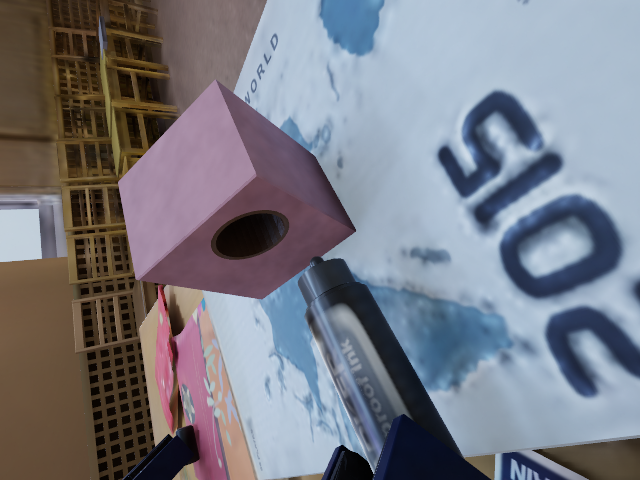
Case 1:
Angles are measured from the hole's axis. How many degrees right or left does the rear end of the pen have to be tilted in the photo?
2° left.

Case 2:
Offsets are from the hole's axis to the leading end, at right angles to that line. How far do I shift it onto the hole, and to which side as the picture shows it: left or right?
15.1 mm to the left

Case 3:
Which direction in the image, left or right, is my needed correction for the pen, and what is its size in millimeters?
Left, 15.1 mm

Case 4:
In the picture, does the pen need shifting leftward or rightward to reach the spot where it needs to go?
It needs shifting leftward.

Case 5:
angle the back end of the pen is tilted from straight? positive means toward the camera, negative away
-2°

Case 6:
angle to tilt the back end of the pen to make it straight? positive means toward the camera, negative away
+2°

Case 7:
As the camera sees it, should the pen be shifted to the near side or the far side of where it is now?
the near side

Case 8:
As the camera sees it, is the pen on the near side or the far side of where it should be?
the far side
